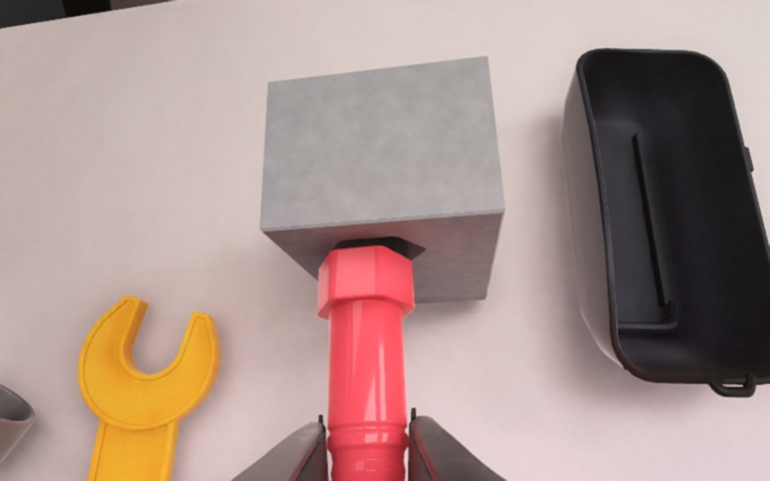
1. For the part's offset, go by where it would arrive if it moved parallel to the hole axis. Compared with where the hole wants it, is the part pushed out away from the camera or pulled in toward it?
Pulled in
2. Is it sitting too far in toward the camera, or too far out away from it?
Too far in toward the camera
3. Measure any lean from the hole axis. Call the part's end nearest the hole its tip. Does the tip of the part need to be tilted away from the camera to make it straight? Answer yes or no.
no
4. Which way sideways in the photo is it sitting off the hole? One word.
left
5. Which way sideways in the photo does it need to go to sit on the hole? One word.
right
